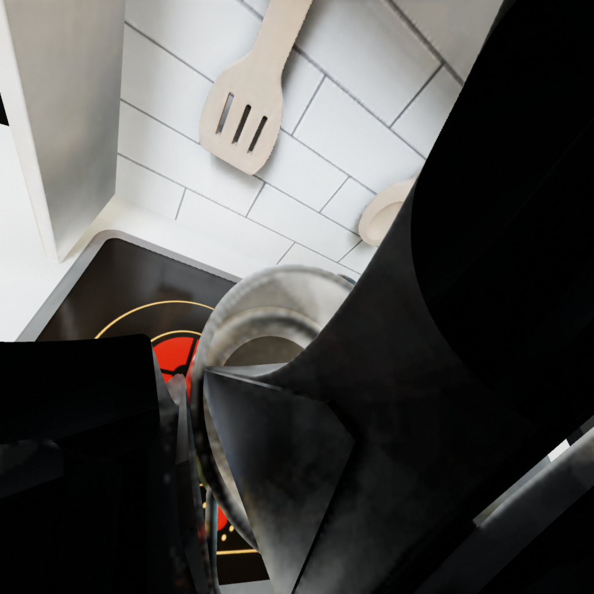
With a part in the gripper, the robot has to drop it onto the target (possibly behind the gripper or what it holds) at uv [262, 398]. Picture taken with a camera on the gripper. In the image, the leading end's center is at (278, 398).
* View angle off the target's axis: 28 degrees
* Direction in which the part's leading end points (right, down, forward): [-0.53, 0.43, 0.73]
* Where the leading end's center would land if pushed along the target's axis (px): (254, 409)

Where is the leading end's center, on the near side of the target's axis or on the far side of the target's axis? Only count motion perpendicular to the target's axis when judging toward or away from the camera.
Near side

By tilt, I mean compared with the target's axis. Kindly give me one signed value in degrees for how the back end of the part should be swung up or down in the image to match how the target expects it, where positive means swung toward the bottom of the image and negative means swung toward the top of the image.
-4°

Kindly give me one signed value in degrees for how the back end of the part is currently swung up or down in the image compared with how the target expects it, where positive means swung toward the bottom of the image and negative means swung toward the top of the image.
+4°

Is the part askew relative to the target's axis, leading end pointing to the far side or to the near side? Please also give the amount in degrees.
Far side, 1 degree
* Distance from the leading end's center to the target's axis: 9.5 mm
